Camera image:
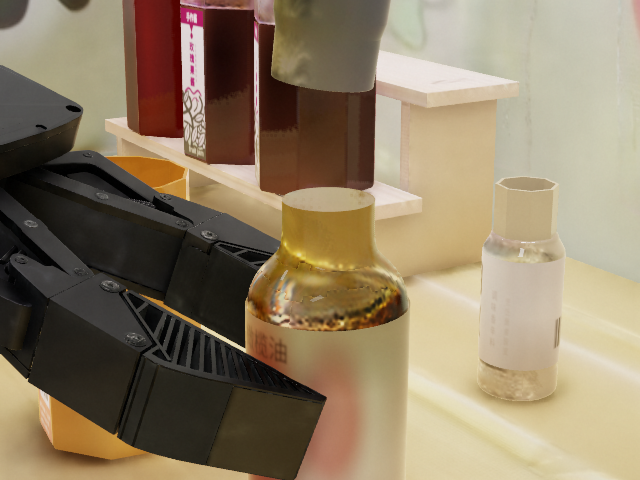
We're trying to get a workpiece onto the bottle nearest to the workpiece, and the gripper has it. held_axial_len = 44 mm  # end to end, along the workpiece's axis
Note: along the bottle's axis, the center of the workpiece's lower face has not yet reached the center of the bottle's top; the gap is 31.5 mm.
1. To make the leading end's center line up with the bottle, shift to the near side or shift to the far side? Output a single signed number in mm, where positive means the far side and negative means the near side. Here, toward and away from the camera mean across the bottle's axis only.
0.2
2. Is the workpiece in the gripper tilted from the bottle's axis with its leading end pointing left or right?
Left
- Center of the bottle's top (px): [328, 199]
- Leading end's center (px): [322, 81]
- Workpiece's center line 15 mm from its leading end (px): [329, 23]
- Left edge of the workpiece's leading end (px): [270, 74]
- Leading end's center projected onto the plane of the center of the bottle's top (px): [321, 199]
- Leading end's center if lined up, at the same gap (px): [329, 81]
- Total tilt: 7.1°
